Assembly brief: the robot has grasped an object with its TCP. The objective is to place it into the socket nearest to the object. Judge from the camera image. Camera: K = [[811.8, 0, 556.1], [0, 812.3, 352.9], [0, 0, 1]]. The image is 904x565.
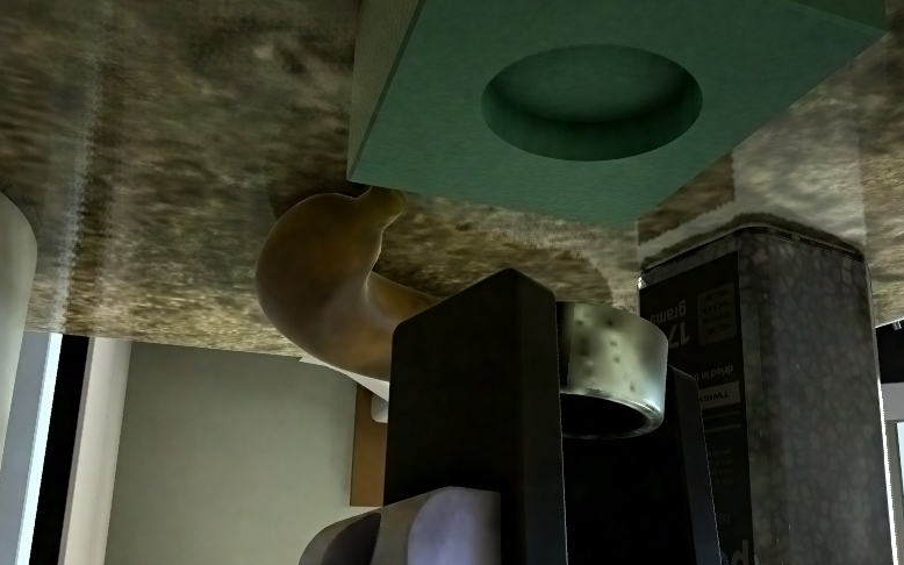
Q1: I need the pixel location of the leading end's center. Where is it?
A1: (577, 336)
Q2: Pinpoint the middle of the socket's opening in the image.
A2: (591, 110)
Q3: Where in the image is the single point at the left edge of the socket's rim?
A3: (481, 112)
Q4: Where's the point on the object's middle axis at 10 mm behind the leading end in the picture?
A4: (570, 409)
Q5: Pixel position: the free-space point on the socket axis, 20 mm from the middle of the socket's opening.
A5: (592, 249)
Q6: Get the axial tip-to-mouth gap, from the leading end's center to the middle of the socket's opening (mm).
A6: 30.5 mm
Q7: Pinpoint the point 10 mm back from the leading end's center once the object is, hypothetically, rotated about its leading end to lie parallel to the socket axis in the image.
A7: (577, 411)
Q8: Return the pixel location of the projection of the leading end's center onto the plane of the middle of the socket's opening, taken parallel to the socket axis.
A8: (576, 127)
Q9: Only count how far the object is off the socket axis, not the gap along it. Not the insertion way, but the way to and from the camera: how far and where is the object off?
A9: 4.5 mm too far from the camera
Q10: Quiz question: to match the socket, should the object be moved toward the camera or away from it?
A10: Toward it
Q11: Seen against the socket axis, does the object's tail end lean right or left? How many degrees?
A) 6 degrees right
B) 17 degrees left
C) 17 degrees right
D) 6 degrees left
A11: D
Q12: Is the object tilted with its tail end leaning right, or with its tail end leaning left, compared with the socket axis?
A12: Left
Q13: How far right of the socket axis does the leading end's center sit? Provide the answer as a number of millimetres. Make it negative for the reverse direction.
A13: -2.0
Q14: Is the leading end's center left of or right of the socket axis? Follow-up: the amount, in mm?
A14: Left, 2.0 mm
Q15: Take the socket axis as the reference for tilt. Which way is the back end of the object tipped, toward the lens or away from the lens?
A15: Toward the lens
